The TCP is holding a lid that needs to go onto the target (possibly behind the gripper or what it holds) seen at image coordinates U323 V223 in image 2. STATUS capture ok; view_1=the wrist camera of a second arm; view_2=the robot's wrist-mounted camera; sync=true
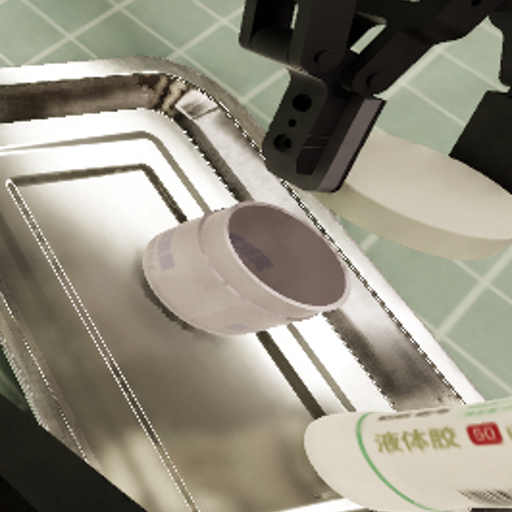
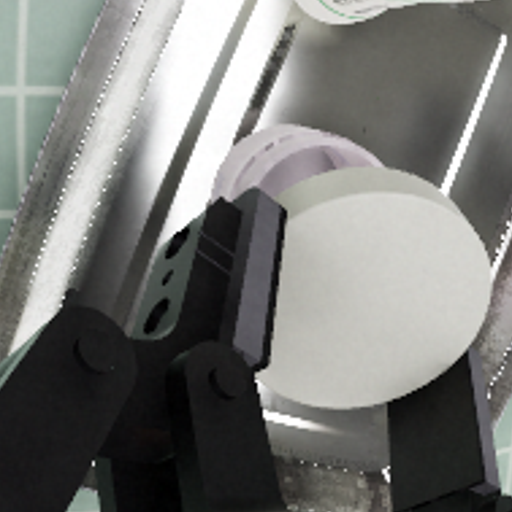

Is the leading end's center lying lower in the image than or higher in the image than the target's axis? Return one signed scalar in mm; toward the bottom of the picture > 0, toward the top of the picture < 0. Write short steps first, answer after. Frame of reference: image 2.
Leading end at [353, 281], target at [323, 223]
Gap along the axis ≈ 38.8 mm
Pushed straight on, it lands at [298, 239]
Its miss has a component of 13.7 px toward the bottom of the picture
Scale that way ≈ 3.69 px/mm
Offset = 13.7 / 3.69 = 3.7 mm
Answer: 3.7
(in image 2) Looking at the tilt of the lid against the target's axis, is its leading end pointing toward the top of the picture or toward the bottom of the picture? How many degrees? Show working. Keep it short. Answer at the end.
Leading end at [353, 281]
10 mm back along its center line: [364, 309]
If it were straight, that would be at [372, 295]
The difference has a component of 14.0 px toward the bottom of the picture
At about 4.79 px/mm, that's 14.0 / 4.79 = 2.9 mm
Its tail end leans asin(2.9 / 10) = 17° that way, so its leading end points toward the top of the picture
Answer: up, 17°
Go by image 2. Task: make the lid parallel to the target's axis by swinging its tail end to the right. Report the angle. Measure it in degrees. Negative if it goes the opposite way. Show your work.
Leading end at [353, 281]
10 mm back along its center line: [364, 309]
If it were straight, that would be at [372, 295]
The difference has a component of 7.1 px to the left
At about 4.79 px/mm, that's 7.1 / 4.79 = 1.5 mm
Its tail end leans asin(1.5 / 10) = 9° that way, so its leading end points to the right
Answer: 9
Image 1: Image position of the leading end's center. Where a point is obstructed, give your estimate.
[389, 200]
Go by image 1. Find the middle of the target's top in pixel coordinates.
[285, 253]
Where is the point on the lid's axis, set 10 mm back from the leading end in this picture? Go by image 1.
[412, 181]
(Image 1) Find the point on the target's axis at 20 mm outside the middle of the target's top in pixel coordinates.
[337, 236]
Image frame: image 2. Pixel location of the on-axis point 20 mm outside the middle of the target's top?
[351, 240]
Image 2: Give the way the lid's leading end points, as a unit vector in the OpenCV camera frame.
[-0.21, -0.37, 0.90]
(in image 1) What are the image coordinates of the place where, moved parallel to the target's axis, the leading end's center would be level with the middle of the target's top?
[284, 237]
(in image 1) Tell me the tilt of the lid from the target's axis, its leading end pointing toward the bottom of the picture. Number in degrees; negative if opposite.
19
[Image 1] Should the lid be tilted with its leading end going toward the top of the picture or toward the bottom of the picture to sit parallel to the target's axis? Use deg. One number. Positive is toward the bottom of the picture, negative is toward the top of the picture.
-19
